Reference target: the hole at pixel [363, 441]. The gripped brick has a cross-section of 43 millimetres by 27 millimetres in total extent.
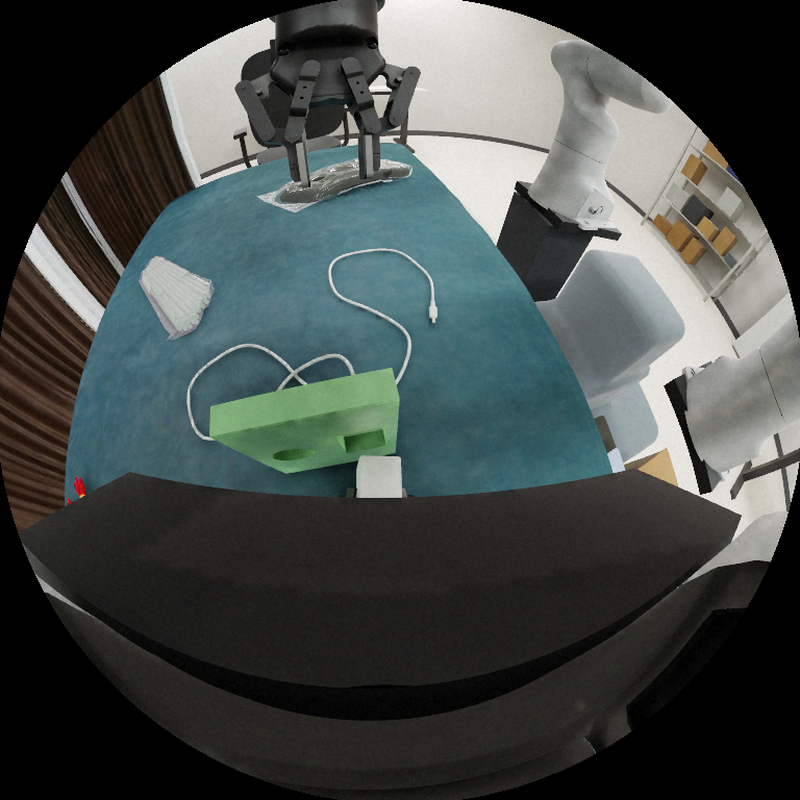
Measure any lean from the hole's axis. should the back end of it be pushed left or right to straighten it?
right

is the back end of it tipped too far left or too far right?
left

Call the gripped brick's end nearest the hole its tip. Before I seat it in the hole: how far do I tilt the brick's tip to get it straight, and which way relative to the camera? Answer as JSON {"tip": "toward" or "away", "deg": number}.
{"tip": "toward", "deg": 2}

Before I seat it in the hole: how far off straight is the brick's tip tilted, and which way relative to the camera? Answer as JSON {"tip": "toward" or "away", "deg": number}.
{"tip": "away", "deg": 2}

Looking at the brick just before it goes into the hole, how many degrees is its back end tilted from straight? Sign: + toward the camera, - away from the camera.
+2°

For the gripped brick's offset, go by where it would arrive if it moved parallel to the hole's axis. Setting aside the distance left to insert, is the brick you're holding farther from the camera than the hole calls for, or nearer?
Farther

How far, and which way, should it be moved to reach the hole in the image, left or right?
5.9 mm left

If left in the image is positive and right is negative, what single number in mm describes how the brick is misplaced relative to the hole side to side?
-5.9 mm
